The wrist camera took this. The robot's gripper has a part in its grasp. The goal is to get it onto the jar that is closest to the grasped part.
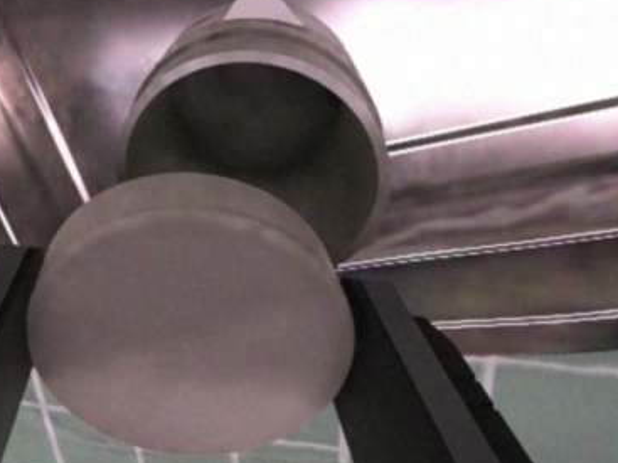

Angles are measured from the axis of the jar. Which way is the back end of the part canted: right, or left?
It's canted right.

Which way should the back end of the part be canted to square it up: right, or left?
It should be canted left.

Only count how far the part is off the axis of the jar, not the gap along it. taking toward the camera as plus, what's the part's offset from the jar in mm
-24 mm

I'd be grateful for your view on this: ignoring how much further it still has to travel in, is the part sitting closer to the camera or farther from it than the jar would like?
farther

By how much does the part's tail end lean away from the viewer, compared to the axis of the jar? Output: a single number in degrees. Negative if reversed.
-1

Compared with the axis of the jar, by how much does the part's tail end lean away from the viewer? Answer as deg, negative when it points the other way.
-1
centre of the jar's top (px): (243, 180)
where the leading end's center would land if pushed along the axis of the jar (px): (189, 277)
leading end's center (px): (184, 298)
